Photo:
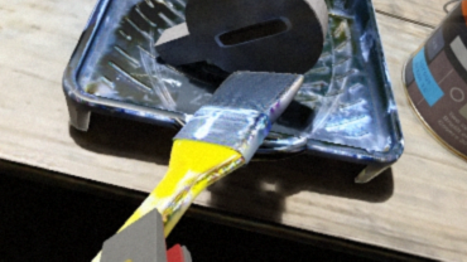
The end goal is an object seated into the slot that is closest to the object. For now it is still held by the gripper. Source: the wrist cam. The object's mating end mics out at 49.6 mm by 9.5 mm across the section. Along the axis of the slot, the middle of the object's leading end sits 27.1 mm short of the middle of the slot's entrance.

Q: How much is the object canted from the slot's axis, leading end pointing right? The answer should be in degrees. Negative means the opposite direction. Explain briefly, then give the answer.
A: Leading end at (268, 74)
50 mm back along its center line: (225, 129)
If it were straight, that would be at (244, 142)
The difference has a component of 22.3 px left
At about 1.91 px/mm, that's 22.3 / 1.91 = 11.7 mm
Its rear end leans asin(11.7 / 50) = 14° that way, so its leading end points right
=> 14
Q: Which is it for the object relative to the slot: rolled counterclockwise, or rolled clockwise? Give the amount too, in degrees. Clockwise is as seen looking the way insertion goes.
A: Clockwise, 9 degrees
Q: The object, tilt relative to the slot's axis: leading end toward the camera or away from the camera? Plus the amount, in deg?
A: Away, 3 degrees
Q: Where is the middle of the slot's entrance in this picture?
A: (251, 32)
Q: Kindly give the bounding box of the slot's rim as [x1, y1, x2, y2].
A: [218, 18, 286, 45]
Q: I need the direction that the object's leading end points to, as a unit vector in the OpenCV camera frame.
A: [0.49, -0.50, 0.72]
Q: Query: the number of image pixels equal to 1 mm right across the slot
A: 1.5
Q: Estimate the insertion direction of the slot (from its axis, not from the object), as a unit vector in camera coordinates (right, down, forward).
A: [0.29, -0.64, 0.72]
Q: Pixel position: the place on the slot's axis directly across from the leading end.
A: (238, 60)
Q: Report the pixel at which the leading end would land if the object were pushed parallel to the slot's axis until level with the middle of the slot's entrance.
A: (278, 45)
